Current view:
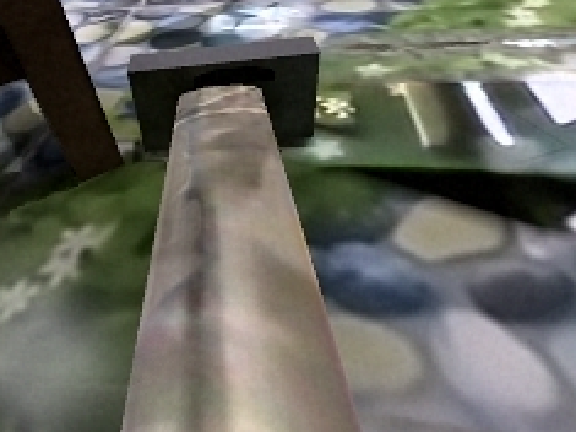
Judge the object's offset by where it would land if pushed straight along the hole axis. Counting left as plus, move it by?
-9 mm
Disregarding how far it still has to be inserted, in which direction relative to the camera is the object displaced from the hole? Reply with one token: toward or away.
away
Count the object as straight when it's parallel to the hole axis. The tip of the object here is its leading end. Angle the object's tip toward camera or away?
toward
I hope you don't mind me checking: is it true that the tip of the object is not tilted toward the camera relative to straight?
Yes
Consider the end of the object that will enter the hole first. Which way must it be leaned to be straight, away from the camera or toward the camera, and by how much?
Toward the camera, 11°
